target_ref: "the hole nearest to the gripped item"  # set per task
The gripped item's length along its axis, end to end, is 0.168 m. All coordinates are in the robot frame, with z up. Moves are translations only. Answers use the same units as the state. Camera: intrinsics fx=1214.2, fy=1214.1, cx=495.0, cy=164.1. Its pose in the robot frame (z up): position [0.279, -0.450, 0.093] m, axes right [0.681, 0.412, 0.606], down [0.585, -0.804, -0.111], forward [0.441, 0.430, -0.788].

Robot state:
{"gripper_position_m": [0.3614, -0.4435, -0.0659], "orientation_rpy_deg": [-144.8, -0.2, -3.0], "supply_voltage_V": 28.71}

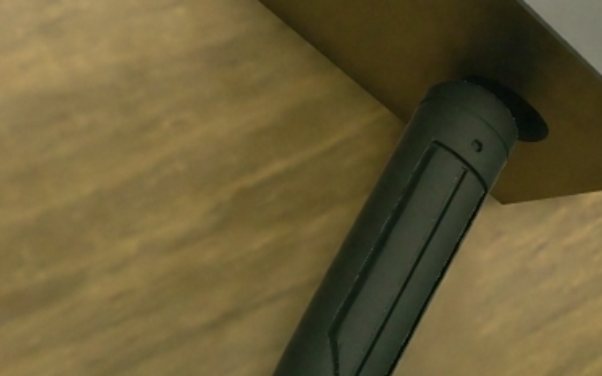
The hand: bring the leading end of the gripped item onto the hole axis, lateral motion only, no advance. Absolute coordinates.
[0.3651, -0.4435, -0.0642]
